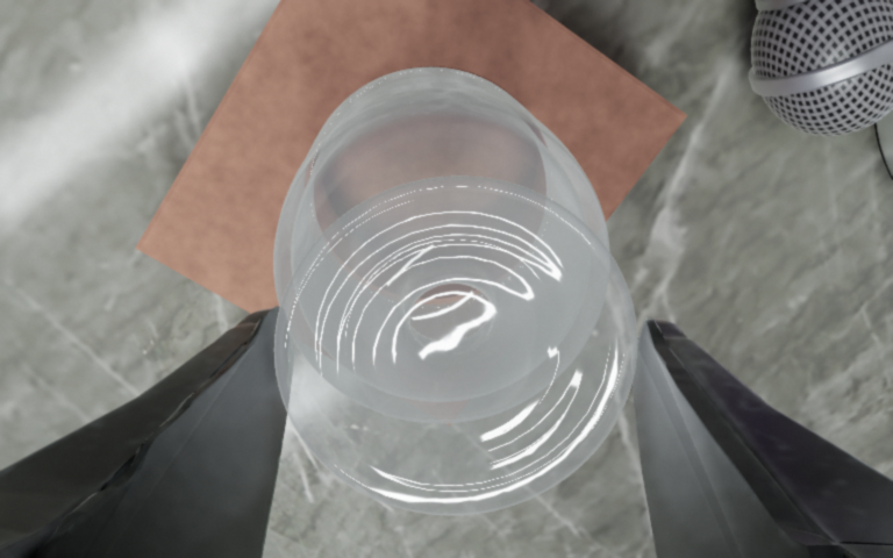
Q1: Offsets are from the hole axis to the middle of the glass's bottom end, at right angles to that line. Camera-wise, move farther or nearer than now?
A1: Farther

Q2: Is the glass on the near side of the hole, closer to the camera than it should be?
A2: Yes

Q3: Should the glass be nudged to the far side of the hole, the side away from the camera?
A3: Yes

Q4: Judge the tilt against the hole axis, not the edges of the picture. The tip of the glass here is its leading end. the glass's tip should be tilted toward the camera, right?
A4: yes

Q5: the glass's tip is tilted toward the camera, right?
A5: no
